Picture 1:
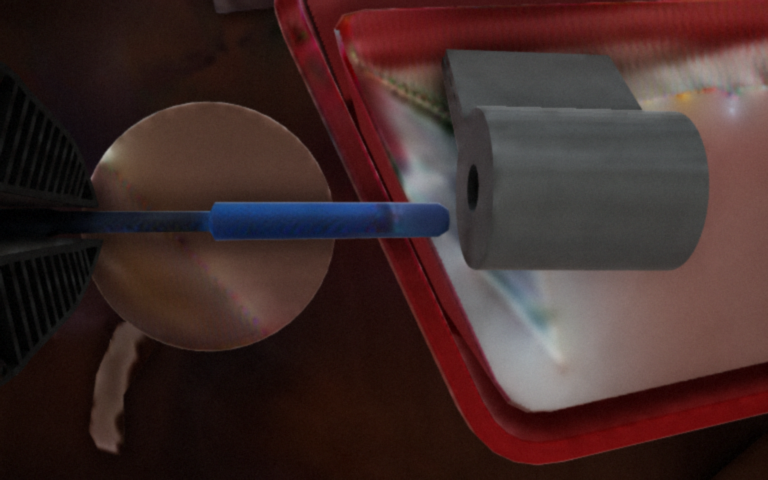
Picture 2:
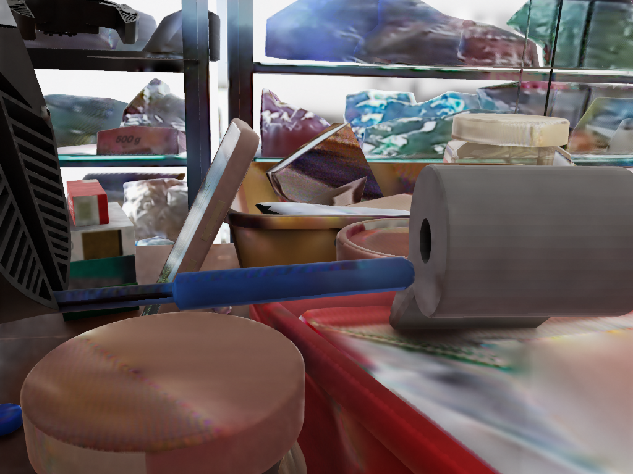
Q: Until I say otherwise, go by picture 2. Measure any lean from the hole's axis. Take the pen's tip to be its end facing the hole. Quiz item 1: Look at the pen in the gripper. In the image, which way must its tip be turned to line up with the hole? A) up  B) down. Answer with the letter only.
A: B
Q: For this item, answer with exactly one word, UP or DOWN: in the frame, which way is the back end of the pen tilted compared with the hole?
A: DOWN
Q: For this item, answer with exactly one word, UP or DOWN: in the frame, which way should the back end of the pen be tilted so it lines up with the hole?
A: UP
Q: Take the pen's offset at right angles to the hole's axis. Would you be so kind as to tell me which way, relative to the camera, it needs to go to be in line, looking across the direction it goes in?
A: Away from the camera
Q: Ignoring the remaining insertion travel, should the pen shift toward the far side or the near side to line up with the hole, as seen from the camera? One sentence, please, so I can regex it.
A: It should shift toward the far side.
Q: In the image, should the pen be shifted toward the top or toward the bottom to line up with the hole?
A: Toward the top
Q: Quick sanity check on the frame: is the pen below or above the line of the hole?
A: Below
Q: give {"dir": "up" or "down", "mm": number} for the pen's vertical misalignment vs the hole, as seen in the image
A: {"dir": "down", "mm": 7.4}
